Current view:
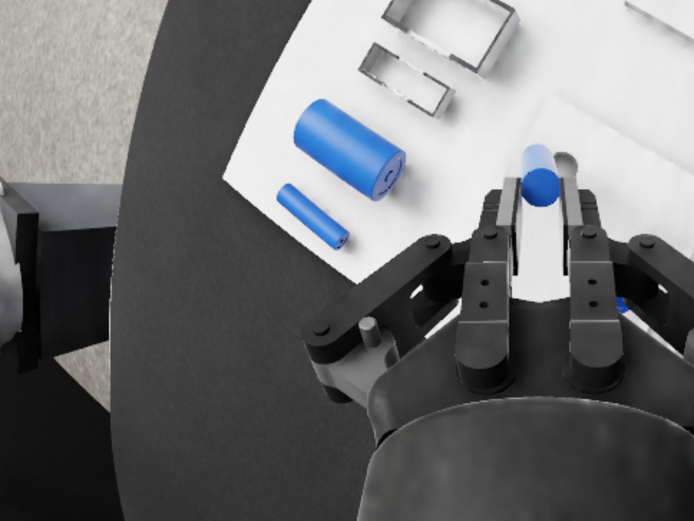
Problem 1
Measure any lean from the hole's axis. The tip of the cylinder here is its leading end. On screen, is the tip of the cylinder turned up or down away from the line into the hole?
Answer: up

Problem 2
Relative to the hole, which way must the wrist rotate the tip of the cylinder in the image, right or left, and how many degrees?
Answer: Right, 8 degrees

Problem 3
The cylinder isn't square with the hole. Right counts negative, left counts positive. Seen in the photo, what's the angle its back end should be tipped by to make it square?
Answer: 8°

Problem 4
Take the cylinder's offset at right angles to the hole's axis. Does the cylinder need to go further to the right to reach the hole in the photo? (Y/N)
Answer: Y

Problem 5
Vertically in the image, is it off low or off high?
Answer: High

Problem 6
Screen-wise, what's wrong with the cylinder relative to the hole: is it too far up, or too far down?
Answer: It's too far up on the screen.

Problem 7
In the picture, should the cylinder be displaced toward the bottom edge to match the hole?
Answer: Yes
